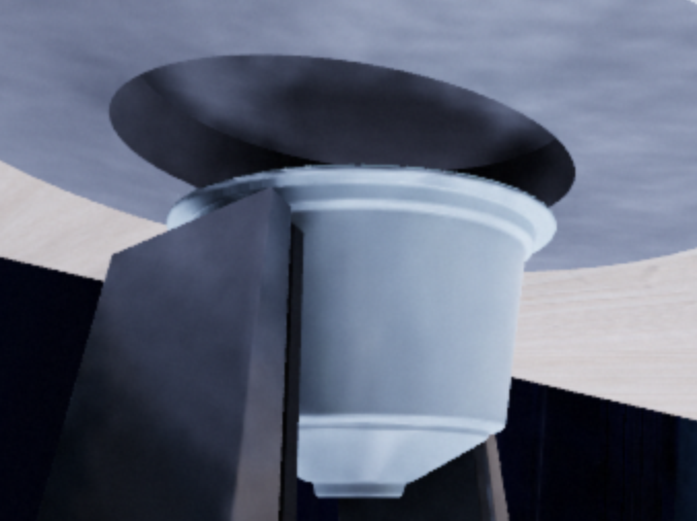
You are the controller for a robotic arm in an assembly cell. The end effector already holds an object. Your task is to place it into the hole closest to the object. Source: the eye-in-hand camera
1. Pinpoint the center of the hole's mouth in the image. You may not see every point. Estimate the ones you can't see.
[341, 162]
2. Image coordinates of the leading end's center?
[362, 223]
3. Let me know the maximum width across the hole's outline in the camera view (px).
470
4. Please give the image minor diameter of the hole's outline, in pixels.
162
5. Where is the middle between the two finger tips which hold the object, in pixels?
[322, 339]
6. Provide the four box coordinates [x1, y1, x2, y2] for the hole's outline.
[110, 55, 573, 229]
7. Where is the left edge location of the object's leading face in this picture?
[169, 219]
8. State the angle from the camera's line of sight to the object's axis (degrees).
73.2
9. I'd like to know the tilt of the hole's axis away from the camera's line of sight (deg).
70.4
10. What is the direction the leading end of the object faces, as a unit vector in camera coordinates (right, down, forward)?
[0.00, -0.93, 0.37]
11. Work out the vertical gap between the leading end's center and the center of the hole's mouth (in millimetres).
4.1
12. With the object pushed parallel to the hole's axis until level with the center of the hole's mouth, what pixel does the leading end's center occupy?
[365, 196]
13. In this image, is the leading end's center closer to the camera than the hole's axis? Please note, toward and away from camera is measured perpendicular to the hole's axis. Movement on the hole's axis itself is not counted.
No
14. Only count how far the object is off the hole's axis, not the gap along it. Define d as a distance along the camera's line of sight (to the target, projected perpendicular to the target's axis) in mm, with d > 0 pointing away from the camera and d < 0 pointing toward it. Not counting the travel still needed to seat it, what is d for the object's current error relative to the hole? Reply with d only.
13.3
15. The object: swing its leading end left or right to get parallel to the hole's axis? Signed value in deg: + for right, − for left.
6.9
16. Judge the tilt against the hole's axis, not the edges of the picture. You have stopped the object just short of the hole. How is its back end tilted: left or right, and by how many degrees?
Right, 6.9°
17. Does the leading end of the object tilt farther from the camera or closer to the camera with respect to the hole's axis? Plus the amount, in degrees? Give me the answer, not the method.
1.2 degrees farther
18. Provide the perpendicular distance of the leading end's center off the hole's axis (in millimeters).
13.9
